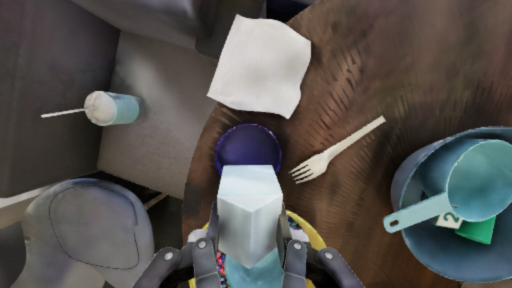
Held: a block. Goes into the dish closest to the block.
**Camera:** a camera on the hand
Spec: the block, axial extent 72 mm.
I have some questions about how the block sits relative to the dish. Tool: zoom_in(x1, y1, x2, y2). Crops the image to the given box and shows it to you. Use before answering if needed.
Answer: zoom_in(150, 90, 340, 280)
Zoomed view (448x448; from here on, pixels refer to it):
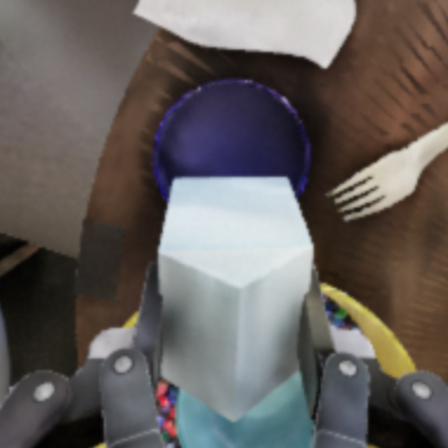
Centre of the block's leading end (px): (229, 229)
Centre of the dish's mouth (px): (230, 159)
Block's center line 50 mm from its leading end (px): (237, 308)
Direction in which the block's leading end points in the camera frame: [-0.10, -0.33, 0.94]
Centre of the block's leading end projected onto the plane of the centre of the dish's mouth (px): (242, 188)
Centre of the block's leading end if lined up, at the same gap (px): (213, 191)

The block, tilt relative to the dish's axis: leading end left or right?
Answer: Left

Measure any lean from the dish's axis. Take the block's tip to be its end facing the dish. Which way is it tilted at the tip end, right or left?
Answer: left

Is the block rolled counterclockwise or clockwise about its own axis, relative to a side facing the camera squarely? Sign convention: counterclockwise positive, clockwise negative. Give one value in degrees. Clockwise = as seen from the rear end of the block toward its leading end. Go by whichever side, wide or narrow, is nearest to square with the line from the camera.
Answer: -7

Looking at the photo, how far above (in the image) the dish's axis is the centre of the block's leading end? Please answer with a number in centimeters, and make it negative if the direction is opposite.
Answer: -1.68

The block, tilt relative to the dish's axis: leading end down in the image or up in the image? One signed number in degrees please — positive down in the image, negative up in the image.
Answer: -11
